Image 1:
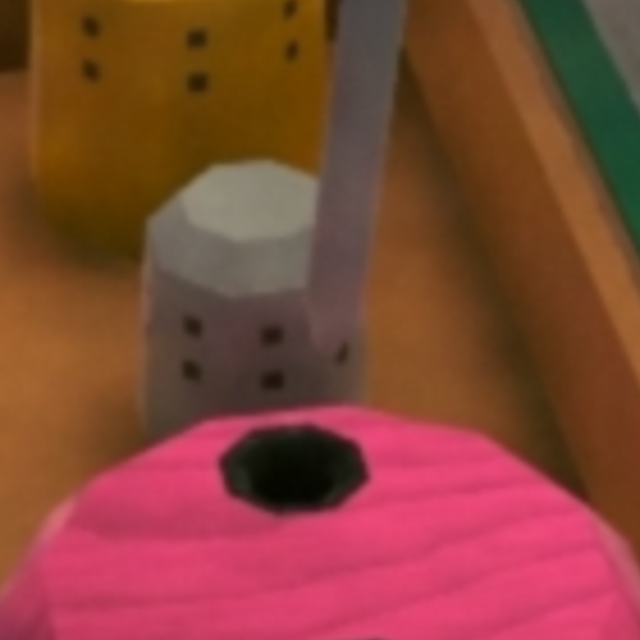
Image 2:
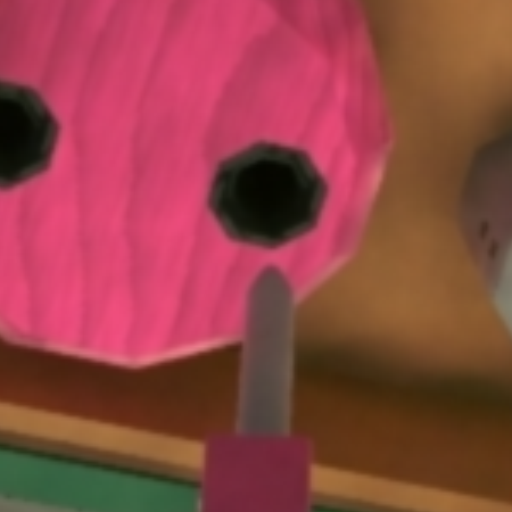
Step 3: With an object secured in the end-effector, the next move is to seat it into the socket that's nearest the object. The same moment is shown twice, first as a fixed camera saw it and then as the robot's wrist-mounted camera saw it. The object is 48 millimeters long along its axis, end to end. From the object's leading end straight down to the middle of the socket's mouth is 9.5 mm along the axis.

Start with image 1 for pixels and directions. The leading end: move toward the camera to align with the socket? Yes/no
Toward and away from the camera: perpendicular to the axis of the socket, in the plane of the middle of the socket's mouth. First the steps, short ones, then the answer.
Image 1: leading end at [327, 349], socket at [293, 468]
Image 2: leading end at [271, 271], socket at [267, 195]
Let g be the gap along the axis, d the offset away from image 1's camera, and s the offset to the right in image 1
s ≈ 2.2 mm
In image 1 it looks 8.0 mm out along the axis: 0.79 g + 0.61 d = 8.0
In image 2 it looks -0.6 mm across the axis (right is positive): 0.83 d - 0.56 s = -0.6
Solving: g = 9.5 mm, d = 0.8 mm
So: Yes
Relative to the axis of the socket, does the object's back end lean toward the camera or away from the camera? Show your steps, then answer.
Leading end at [327, 349]
20 mm back along its center line: [360, 102]
If it were straight, that would be at [332, 91]
The difference has a component of 9.5 px toward the camera
At about 8.28 px/mm, that's 9.5 / 8.28 = 1.1 mm
Its back end leans asin(1.1 / 20) = 3° that way, so its leading end points away from the camera
So: Toward
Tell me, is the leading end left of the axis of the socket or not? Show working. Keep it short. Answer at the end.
Leading end at [327, 349], socket at [293, 468]
Gap along the axis ≈ 9.5 mm
Pushed straight in, it lands at [325, 461]
Its miss has a component of 32.0 px right
Scale that way ≈ 14.5 px/mm
Offset = 32.0 / 14.5 = 2.2 mm
So: No
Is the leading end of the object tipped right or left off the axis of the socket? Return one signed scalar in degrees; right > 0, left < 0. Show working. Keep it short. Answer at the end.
Leading end at [327, 349]
20 mm back along its center line: [360, 102]
If it were straight, that would be at [332, 91]
The difference has a component of 28.0 px right
At about 15.82 px/mm, that's 28.0 / 15.82 = 1.8 mm
Its back end leans asin(1.8 / 20) = 5° that way, so its leading end points left
So: -5
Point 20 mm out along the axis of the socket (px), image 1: [296, 224]
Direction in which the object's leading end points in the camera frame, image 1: [-0.05, 0.72, 0.69]
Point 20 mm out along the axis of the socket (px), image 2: [283, 309]
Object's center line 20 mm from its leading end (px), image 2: [264, 410]
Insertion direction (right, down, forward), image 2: [-0.11, -0.39, 0.91]
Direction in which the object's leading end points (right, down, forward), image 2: [-0.02, -0.44, 0.90]
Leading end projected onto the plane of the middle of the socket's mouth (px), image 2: [264, 219]
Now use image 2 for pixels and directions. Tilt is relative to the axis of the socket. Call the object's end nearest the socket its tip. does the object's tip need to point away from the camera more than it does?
yes
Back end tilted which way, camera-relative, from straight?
Away from the camera.
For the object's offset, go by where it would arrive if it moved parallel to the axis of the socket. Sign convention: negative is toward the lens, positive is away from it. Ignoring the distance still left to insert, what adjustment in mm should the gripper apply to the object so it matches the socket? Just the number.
-2.3
